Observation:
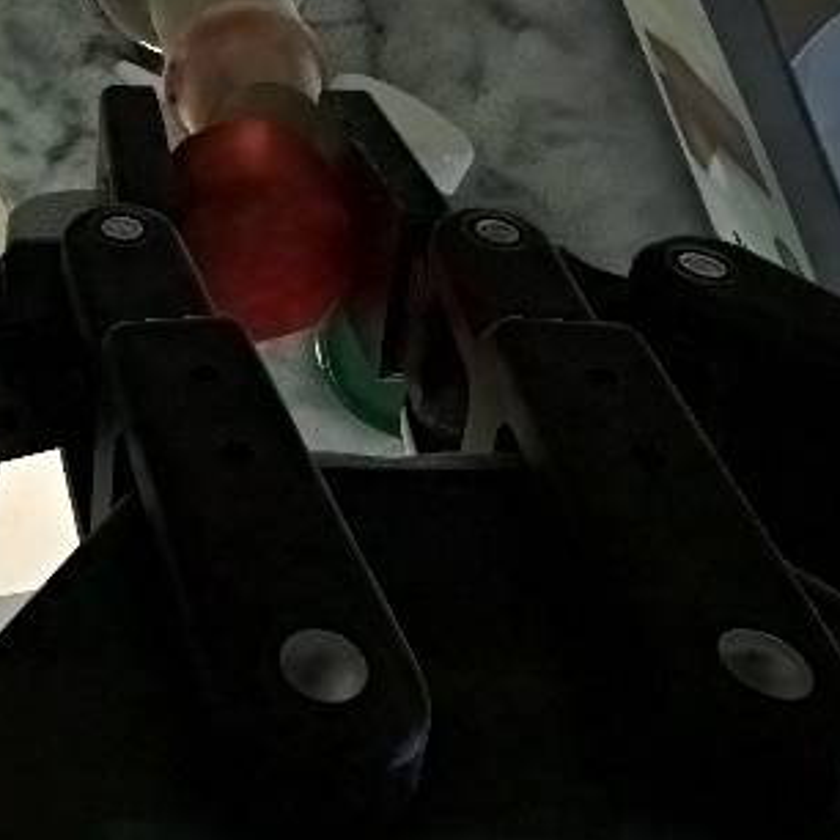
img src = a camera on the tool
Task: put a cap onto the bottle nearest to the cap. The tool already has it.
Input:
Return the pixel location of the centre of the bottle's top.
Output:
(264, 138)
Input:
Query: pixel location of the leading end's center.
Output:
(239, 199)
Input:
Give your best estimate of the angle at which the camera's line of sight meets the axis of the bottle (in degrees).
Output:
29°
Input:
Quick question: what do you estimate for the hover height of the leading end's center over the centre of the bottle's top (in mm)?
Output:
18.4 mm
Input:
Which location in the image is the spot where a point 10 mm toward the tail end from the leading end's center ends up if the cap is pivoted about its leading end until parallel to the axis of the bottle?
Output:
(250, 240)
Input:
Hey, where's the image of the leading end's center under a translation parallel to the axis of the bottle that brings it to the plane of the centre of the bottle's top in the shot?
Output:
(222, 135)
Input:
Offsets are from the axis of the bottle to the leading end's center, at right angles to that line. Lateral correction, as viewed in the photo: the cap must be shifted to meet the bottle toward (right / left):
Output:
Right
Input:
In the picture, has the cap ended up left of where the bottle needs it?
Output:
Yes
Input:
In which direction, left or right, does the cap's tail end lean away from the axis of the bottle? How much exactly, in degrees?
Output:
0°
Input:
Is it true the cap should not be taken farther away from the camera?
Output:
No
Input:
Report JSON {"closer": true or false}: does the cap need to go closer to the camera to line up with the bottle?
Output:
{"closer": false}
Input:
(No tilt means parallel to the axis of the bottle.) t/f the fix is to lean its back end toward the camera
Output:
true
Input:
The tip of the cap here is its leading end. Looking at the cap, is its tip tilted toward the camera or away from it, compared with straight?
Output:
toward
